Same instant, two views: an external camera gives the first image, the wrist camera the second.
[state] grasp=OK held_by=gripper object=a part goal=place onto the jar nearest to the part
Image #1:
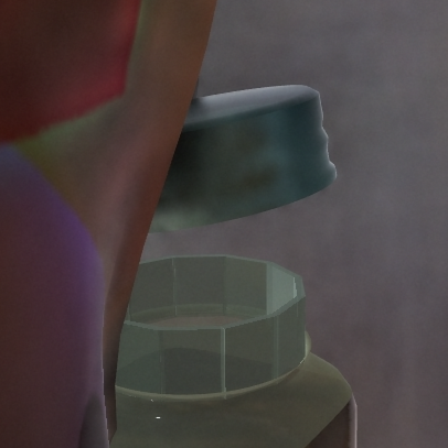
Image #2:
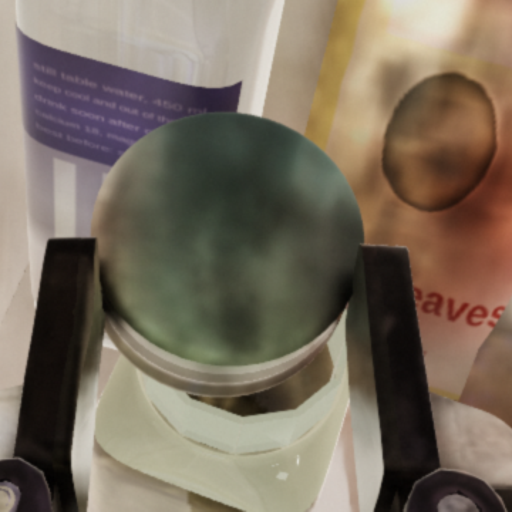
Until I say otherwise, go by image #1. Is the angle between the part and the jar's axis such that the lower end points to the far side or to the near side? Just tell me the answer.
near side
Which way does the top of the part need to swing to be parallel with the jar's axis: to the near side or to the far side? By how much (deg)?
near side, 4°
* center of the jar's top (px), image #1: (196, 288)
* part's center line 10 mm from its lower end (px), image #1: (201, 143)
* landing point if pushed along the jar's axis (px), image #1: (214, 276)
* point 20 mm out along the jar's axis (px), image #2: (261, 262)
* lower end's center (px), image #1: (213, 198)
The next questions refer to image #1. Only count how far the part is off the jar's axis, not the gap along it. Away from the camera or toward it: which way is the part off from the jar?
away
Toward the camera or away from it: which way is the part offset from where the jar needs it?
Away
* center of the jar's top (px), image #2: (247, 323)
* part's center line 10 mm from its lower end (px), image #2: (224, 244)
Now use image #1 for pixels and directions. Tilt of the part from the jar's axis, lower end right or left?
right
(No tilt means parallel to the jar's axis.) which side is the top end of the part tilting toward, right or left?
left
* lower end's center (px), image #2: (219, 267)
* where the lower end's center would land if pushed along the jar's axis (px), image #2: (211, 312)
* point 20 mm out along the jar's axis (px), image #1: (193, 178)
